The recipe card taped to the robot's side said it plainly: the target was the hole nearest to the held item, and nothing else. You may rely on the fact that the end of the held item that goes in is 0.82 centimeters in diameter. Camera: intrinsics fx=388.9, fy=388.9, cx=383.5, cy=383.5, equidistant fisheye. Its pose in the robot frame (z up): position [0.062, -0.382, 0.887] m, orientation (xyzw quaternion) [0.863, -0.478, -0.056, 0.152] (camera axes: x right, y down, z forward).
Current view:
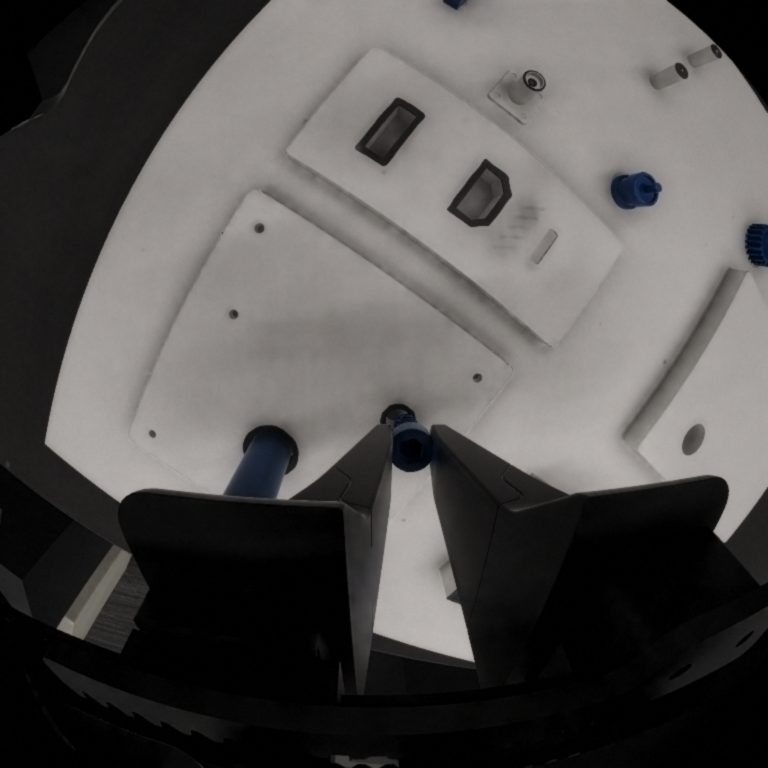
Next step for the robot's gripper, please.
Tilt the held item's back end 10° to the far side, pivoting on its leading end. Shift the held item 2.2 mm left. Then push it straight in.
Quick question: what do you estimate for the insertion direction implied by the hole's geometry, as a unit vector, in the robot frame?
[0.00, 0.00, -1.00]
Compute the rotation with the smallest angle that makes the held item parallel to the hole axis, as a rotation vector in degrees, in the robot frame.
[7, -7, 0]
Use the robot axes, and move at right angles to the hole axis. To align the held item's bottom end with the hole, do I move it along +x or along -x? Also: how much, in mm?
1.5 mm -x
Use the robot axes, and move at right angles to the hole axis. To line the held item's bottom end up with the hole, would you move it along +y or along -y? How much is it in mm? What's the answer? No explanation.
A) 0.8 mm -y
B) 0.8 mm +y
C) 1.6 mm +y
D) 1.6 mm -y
C
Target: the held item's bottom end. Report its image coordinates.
(405, 425)
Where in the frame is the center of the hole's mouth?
(398, 420)
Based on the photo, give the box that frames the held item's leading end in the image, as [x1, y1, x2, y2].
[393, 413, 417, 436]
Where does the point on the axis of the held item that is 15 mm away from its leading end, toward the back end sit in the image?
(408, 437)
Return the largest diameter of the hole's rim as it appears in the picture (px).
24
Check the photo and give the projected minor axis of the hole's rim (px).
22
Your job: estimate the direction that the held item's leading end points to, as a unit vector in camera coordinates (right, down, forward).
[0.00, -0.15, 0.99]
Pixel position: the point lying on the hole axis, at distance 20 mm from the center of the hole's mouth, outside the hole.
(403, 446)
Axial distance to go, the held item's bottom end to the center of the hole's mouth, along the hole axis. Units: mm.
4.9 mm
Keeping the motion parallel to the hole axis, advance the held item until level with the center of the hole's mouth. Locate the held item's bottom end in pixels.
(404, 419)
